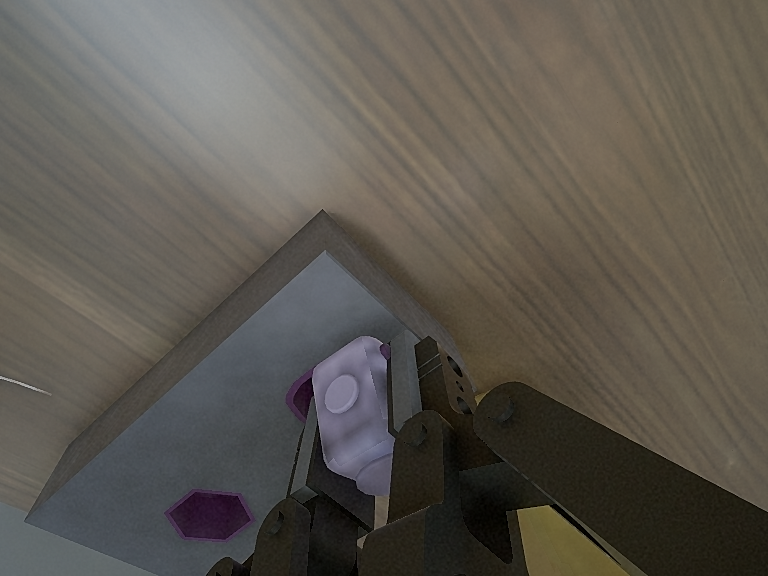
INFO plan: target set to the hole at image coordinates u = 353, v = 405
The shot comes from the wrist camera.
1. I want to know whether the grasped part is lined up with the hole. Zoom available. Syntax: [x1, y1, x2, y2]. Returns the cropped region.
[190, 130, 570, 510]
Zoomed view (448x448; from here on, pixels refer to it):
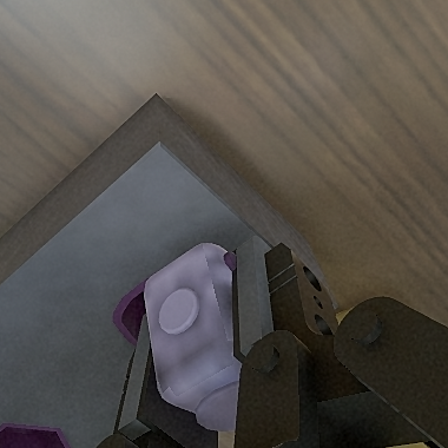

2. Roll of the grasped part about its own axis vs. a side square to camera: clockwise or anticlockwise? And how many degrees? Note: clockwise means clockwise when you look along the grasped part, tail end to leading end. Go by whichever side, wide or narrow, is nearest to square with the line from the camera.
31 degrees anticlockwise

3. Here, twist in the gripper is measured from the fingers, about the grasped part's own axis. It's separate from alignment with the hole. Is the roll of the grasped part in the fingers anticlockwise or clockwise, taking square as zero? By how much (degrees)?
0 degrees

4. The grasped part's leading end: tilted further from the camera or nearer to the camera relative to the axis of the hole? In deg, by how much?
13 degrees nearer

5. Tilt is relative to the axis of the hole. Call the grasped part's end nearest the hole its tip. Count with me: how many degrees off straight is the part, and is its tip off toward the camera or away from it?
13 degrees, toward the camera.

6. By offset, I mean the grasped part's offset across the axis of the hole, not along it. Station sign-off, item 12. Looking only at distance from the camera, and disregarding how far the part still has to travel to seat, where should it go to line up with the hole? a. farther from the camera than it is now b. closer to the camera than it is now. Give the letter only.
a

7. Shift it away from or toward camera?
Away

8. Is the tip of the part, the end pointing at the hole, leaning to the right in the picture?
No

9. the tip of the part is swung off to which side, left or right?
left
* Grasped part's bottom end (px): (212,280)
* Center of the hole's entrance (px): (192,324)
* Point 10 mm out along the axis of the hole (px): (195,349)
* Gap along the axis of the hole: 14 mm
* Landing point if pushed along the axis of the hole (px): (206,249)
